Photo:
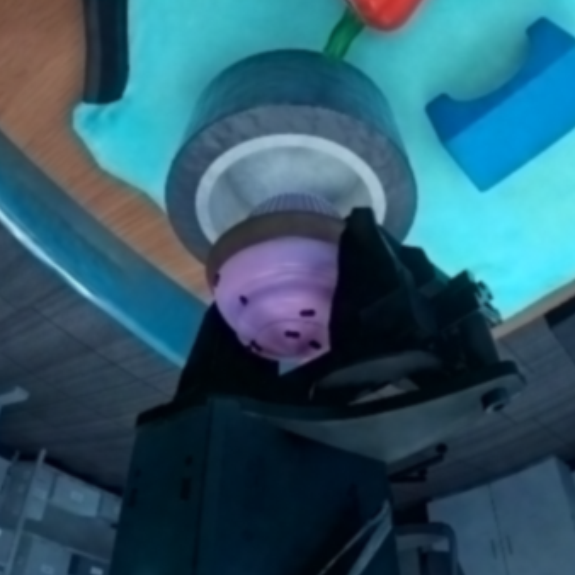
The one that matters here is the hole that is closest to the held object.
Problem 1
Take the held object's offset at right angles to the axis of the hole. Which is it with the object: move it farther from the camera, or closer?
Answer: Move it closer to the camera, 3.9 mm.
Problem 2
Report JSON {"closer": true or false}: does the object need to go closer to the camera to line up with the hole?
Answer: {"closer": true}
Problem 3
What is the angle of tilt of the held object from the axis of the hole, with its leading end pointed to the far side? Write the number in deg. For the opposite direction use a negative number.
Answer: +1
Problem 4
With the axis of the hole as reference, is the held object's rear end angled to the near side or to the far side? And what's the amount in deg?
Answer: Near side, 1 degree
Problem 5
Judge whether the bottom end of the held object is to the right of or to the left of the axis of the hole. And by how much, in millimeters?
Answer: Right, 1.3 mm
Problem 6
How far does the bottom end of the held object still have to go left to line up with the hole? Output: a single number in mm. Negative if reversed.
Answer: +1.3
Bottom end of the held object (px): [294, 226]
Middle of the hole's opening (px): [290, 214]
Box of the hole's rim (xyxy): [208, 146, 372, 269]
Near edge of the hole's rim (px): [291, 145]
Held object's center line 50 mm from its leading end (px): [294, 354]
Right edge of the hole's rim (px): [373, 214]
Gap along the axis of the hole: 1.4 mm
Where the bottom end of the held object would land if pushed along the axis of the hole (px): [294, 223]
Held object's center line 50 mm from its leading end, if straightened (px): [292, 355]
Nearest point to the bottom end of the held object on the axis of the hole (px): [290, 217]
